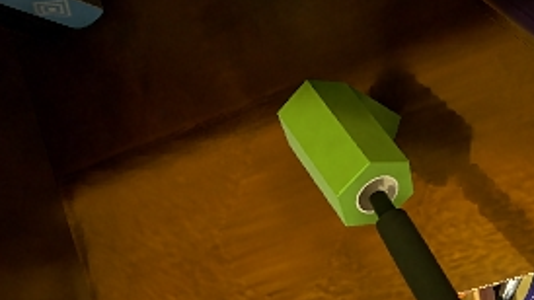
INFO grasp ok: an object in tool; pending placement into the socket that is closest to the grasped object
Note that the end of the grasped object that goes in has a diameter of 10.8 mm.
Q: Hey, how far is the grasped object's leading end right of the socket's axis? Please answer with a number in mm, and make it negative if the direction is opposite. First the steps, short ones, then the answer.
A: Leading end at [377, 196], socket at [377, 195]
Gap along the axis ≈ 0.5 mm
Pushed straight in, it lands at [376, 195]
Its miss has a component of 1.2 px left
Scale that way ≈ 3.31 px/mm
Offset = 1.2 / 3.31 = 0.4 mm
Final answer: -0.4
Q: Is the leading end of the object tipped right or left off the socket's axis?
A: Right
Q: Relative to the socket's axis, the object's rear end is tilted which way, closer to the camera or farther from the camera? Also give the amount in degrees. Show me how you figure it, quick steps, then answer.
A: If it were straight, the object would be seen about 52° from end-on
It's seen about 52° from end-on
Its rear end leans 52 - 52 = 0°
Final answer: 0°
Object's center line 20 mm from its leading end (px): [406, 245]
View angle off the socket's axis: 52°
